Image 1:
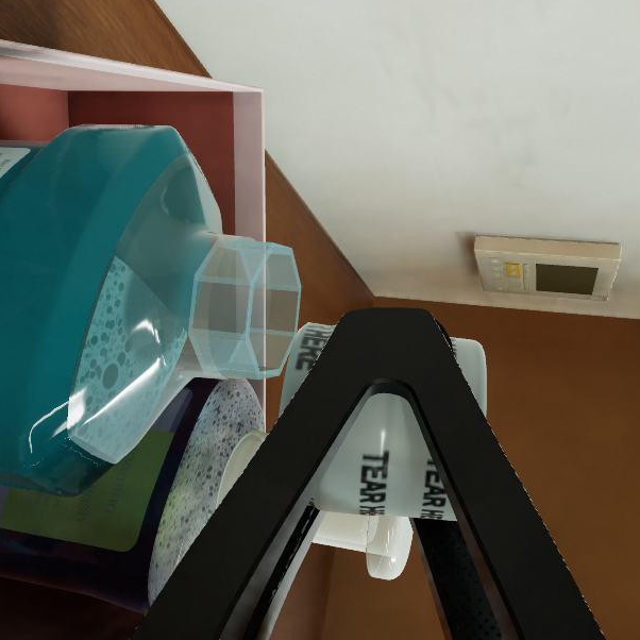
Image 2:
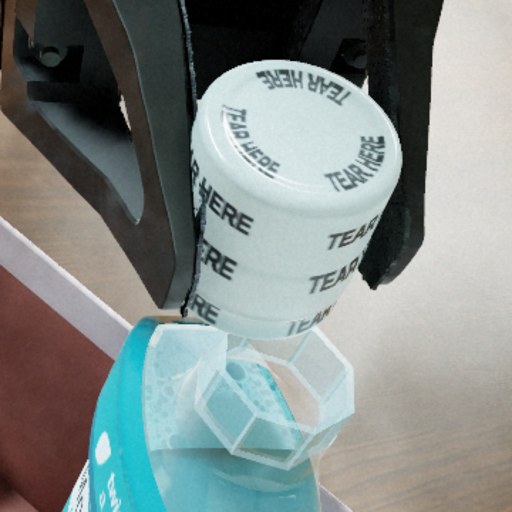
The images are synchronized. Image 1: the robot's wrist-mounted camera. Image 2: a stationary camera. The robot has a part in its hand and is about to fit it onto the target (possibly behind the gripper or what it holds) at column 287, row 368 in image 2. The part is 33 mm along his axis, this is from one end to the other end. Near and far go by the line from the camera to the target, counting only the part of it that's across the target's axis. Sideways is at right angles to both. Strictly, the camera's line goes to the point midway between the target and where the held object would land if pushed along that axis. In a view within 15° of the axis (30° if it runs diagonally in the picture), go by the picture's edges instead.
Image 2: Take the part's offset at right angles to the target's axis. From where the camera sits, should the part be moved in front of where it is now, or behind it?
in front

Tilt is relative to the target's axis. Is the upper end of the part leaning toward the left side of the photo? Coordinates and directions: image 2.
Yes

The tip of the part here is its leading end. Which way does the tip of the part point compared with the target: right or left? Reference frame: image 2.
Right

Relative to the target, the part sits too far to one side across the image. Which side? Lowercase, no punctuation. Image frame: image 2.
left

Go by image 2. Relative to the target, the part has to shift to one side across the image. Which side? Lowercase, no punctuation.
right

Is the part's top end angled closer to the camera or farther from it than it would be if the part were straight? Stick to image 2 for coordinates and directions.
It's angled closer to the camera.

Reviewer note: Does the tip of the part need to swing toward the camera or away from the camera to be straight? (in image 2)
The tip needs to swing 10° toward the camera.
